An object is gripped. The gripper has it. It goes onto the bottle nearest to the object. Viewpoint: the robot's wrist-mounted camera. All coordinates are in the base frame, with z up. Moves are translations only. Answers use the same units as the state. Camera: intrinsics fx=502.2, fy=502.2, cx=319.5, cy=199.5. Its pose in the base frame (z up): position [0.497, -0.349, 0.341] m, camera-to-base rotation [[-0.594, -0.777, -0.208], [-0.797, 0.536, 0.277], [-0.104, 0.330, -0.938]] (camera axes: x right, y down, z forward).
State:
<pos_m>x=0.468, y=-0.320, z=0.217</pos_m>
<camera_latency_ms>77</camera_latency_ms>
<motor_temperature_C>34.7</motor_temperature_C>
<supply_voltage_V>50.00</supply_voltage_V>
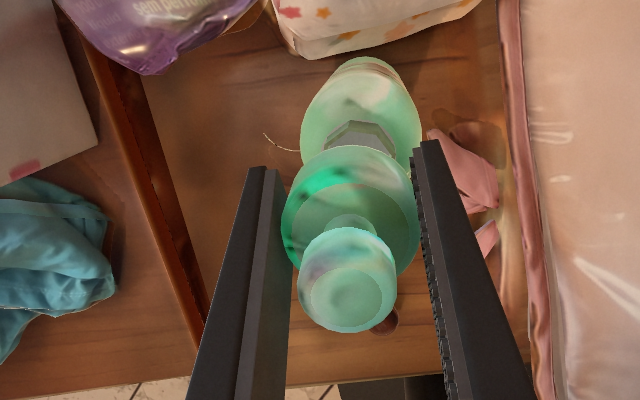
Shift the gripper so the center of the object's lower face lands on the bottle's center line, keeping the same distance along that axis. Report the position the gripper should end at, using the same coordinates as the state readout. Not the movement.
x=0.465, y=-0.318, z=0.217
